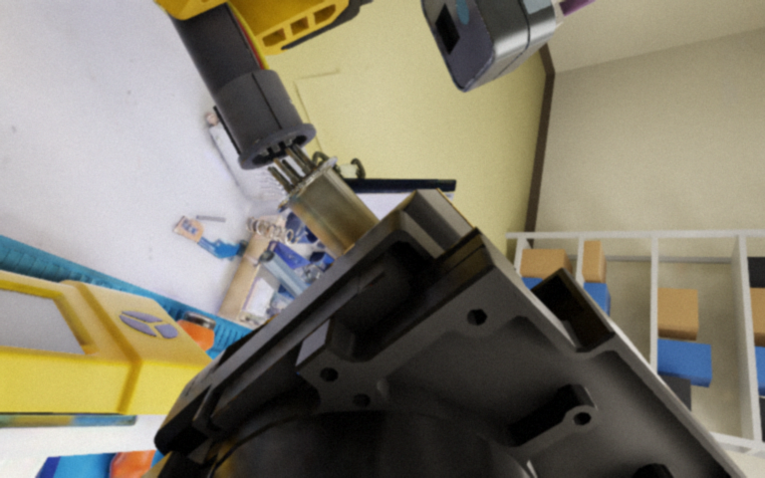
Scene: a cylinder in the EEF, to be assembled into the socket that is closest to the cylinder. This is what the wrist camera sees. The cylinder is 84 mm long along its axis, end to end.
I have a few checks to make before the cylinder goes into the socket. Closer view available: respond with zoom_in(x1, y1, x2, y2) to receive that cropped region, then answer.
zoom_in(190, 90, 390, 290)
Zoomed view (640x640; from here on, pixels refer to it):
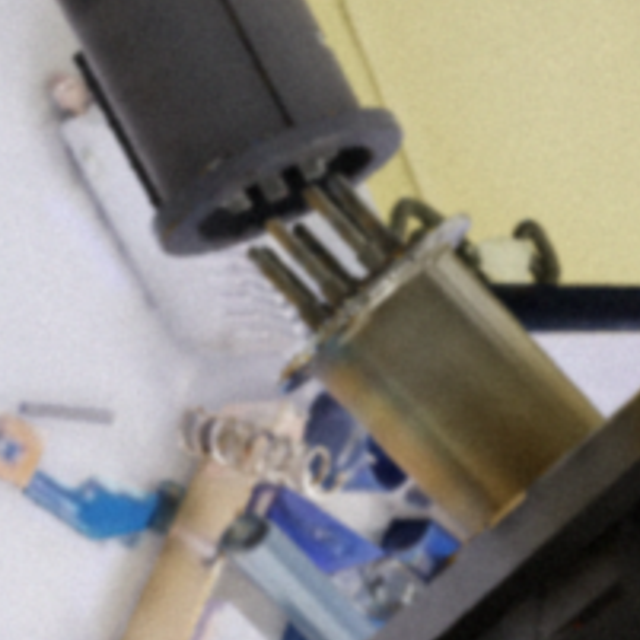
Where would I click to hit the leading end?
[290, 214]
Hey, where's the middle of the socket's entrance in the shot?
[285, 194]
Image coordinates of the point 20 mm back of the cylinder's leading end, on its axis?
[416, 348]
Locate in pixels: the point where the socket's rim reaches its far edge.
[294, 212]
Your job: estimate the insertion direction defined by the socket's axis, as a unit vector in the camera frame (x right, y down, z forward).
[-0.46, -0.89, -0.07]
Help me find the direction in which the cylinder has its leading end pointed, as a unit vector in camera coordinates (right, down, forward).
[-0.67, -0.73, -0.12]
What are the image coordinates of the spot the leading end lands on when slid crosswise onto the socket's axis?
[296, 216]
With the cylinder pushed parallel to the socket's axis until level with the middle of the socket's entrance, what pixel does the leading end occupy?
[279, 192]
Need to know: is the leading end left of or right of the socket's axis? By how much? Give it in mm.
0.5 mm left
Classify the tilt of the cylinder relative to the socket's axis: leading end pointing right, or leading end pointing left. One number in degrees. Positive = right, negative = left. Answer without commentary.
-15.6
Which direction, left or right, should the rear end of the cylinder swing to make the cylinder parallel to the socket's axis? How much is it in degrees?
15.6° left
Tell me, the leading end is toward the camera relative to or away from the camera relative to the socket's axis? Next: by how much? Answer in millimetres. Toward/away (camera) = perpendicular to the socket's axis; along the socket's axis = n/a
2.3 mm toward
